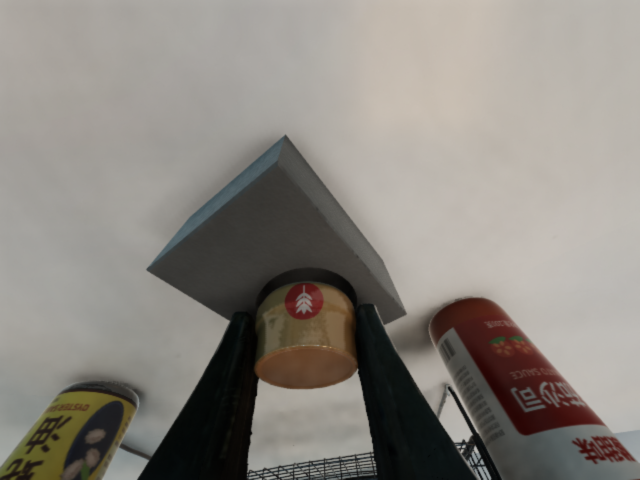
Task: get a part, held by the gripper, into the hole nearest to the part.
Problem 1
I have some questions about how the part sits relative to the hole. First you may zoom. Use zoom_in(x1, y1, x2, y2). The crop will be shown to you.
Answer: zoom_in(190, 210, 390, 410)
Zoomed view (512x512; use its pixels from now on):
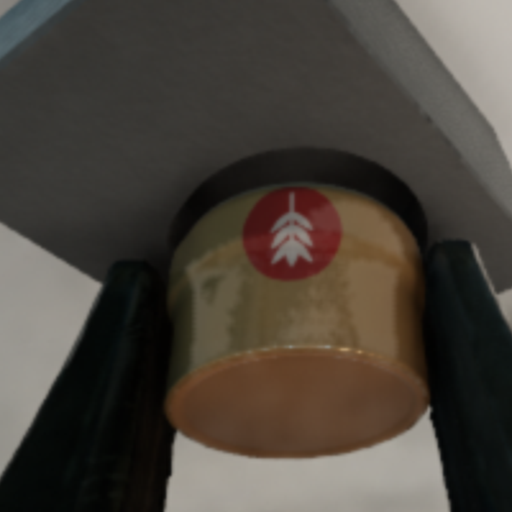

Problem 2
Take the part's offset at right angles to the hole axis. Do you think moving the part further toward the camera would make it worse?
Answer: Yes

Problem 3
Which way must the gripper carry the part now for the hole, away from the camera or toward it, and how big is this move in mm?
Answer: Away from the camera, 1.6 mm.

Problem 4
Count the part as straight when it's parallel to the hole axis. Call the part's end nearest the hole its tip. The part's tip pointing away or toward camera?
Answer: toward

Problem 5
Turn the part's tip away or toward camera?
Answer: away
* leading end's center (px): (298, 259)
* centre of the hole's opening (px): (300, 246)
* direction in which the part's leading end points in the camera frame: [-0.05, -0.63, 0.77]
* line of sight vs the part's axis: 56.3°
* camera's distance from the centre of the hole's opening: 9.7 cm
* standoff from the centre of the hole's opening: 3.8 mm
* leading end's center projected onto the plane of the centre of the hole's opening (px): (298, 239)
